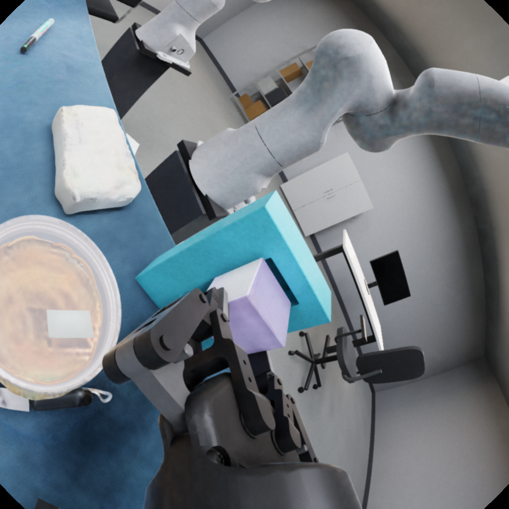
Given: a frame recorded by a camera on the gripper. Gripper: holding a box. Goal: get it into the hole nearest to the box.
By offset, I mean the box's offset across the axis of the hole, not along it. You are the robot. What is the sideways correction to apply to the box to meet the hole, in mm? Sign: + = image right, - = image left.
+6.5 mm
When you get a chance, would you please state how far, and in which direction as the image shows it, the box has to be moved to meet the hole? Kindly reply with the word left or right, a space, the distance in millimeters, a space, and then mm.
right 6.5 mm
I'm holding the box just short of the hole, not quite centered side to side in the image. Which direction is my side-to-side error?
Leftward.
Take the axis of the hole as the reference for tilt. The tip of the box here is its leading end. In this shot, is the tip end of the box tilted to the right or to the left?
It's tilted to the left.
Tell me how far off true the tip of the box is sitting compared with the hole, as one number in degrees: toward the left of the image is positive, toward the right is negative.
2°
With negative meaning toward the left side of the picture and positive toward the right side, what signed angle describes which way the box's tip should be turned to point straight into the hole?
+2°
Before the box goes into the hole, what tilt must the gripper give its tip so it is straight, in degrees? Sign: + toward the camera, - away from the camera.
+2°
